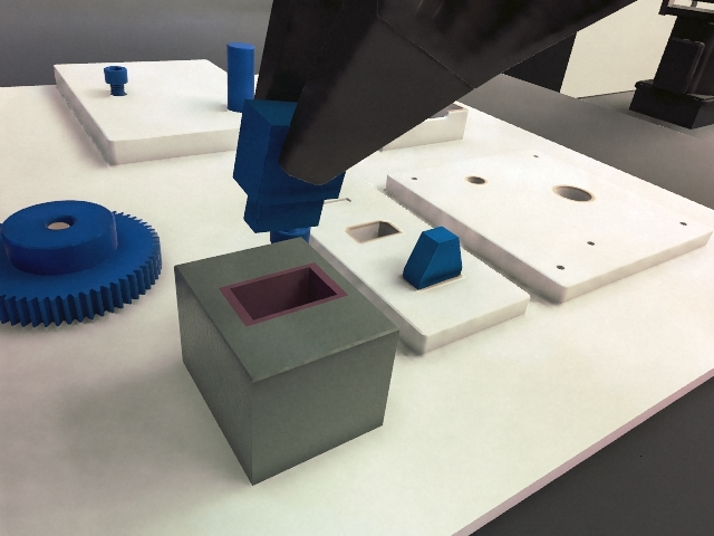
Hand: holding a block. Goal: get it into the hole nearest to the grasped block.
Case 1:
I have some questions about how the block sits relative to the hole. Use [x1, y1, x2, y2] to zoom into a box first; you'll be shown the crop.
[140, 120, 390, 370]
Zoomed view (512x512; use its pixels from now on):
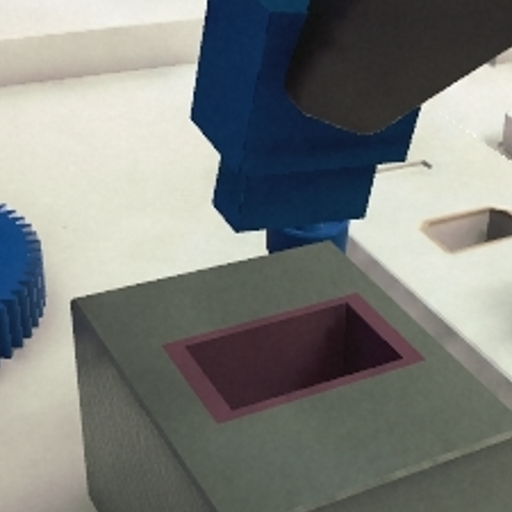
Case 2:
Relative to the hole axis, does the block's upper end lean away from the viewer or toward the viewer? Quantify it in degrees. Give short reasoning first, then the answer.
If it were straight, the block would be seen about 62° from end-on
It's seen about 60° from end-on
Its upper end leans 62 - 60 = 2° toward the viewer, so its leading end points away from the viewer
Final answer: toward, 2°
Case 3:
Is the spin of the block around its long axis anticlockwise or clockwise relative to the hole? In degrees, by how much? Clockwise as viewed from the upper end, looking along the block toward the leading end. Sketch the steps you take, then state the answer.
Across its leading end, its midline runs from (218, 214) to (347, 200)
Matched to the hole, that would run from (217, 212) to (349, 201)
So it's rolled about 2° anticlockwise
Final answer: anticlockwise, 2°
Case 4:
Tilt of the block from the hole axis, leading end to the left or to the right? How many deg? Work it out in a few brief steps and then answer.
Leading end at (285, 206)
10 mm back along its center line: (303, 127)
If it were straight, that would be at (287, 123)
The difference has a component of 15.8 px to the right
At about 9.39 px/mm, that's 15.8 / 9.39 = 1.7 mm
Its upper end leans asin(1.7 / 10) = 10° that way, so its leading end points to the left
Final answer: left, 10°
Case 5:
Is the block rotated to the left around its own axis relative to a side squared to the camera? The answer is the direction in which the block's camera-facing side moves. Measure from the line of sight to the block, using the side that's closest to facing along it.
no
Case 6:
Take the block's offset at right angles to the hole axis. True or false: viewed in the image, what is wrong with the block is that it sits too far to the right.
False
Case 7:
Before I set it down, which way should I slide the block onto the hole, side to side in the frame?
Right
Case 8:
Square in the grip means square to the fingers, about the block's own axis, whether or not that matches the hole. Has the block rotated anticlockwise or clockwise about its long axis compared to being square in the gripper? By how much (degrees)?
anticlockwise, 5°
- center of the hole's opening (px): (294, 352)
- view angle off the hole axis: 55°
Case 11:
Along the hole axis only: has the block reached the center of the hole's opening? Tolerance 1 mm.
no
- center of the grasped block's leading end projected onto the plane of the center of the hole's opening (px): (281, 357)
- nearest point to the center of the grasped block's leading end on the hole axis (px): (299, 202)
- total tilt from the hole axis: 10°
